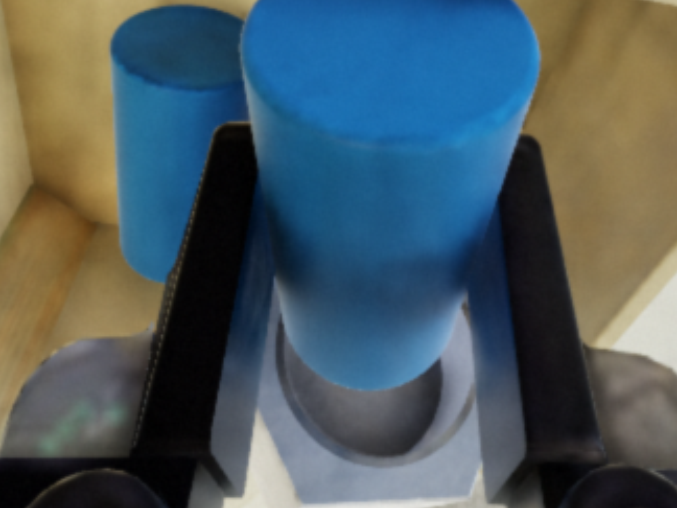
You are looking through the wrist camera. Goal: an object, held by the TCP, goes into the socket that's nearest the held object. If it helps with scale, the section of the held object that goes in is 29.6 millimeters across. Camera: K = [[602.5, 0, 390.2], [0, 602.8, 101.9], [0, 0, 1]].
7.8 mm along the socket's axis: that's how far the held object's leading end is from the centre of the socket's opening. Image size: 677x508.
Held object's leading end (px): [369, 301]
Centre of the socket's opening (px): [381, 344]
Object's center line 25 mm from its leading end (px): [376, 221]
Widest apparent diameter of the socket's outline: 207 px
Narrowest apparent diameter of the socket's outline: 188 px
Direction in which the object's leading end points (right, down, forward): [-0.06, 0.69, 0.72]
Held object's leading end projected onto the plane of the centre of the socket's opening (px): [360, 315]
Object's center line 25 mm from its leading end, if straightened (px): [410, 243]

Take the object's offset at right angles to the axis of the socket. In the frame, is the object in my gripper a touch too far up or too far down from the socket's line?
up

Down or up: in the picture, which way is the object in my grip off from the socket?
up

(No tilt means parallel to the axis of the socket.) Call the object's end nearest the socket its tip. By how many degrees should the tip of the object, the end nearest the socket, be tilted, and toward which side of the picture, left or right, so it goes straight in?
11° to the left

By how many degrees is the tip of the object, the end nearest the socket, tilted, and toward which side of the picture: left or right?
11° to the right

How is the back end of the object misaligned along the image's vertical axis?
Tilted up

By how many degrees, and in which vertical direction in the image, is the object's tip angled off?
7° down
